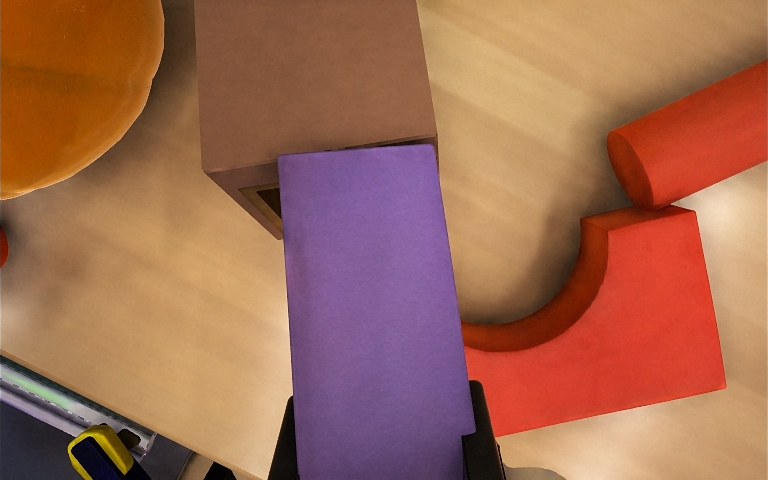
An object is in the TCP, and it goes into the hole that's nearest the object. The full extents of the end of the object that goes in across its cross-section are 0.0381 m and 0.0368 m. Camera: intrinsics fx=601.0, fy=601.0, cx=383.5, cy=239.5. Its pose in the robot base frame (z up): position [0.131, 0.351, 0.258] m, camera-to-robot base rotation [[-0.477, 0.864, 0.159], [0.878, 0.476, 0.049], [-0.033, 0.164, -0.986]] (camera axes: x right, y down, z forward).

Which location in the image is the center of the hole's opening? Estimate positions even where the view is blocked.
(335, 203)

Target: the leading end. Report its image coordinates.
(353, 179)

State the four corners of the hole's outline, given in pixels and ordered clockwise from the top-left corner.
(254, 191), (390, 170), (402, 213), (291, 230)

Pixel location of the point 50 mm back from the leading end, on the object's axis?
(375, 374)

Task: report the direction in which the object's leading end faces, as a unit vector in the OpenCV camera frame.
[-0.12, -0.95, 0.28]

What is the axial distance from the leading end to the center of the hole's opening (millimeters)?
2.7 mm

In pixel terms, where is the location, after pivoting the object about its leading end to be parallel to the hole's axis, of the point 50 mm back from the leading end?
(376, 373)

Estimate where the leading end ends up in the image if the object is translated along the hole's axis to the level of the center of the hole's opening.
(352, 169)

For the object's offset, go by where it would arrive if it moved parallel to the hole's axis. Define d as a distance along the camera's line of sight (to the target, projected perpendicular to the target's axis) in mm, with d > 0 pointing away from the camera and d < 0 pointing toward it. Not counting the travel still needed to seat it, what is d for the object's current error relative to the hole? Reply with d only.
-24.9

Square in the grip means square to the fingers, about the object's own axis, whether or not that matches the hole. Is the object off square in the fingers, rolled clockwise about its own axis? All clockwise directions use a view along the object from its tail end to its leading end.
Yes

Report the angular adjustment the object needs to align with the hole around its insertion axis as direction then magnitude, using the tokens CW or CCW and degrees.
CCW 11

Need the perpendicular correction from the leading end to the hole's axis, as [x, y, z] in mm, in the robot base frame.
[13.2, -0.8, -21.9]

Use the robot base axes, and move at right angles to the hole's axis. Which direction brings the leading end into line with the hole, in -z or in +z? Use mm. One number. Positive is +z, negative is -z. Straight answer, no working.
-21.9

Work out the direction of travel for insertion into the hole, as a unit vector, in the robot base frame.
[-0.72, -0.55, -0.42]

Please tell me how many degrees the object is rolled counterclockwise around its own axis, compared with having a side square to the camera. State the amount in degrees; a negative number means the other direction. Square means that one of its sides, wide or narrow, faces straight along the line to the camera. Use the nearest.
-4

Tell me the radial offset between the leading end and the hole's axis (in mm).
25.6 mm

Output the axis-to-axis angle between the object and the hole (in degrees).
1°
